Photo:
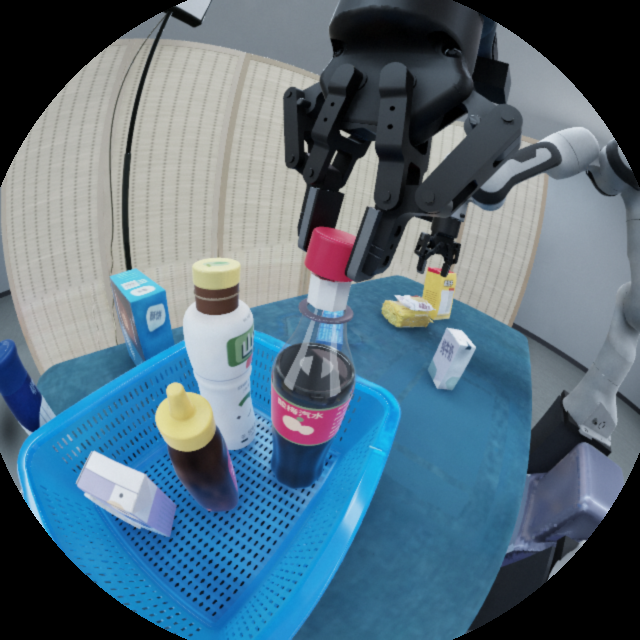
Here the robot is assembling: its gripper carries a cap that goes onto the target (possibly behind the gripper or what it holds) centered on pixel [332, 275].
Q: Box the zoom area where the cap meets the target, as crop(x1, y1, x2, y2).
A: crop(280, 220, 380, 320)
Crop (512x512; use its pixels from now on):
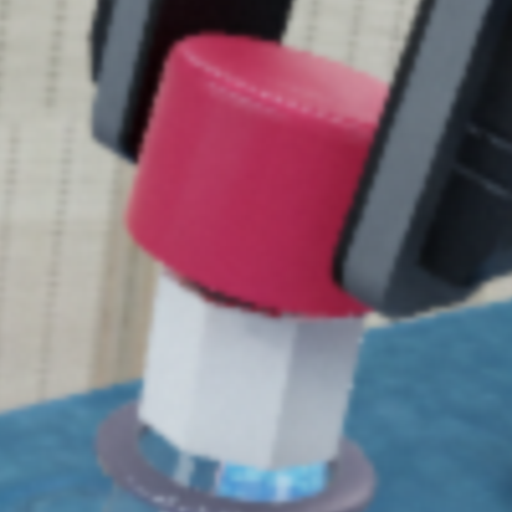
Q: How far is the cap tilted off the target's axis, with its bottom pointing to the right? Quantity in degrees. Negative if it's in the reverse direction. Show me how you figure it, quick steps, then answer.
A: Bottom at (257, 249)
20 mm back along its center line: (312, 80)
If it were straight, that would be at (288, 71)
The difference has a component of 25.6 px to the right
At about 9.6 px/mm, that's 25.6 / 9.6 = 2.7 mm
Its upper end leans asin(2.7 / 20) = 8° that way, so its bottom points to the left
Final answer: -8
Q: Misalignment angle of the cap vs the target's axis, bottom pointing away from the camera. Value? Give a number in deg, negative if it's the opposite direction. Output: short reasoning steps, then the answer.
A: If it were straight, the cap would be seen about 75° from end-on
It's seen about 70° from end-on
Its upper end leans 75 - 70 = 5° nearer to the camera, so its bottom points further from the camera
Final answer: +5
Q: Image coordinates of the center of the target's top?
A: (268, 283)
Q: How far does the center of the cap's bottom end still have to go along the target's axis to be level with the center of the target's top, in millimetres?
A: 4.5 mm
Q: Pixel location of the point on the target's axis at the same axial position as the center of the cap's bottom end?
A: (275, 245)
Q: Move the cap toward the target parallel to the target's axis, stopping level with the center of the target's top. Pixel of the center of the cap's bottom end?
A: (250, 287)
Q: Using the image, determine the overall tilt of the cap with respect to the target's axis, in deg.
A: 9°
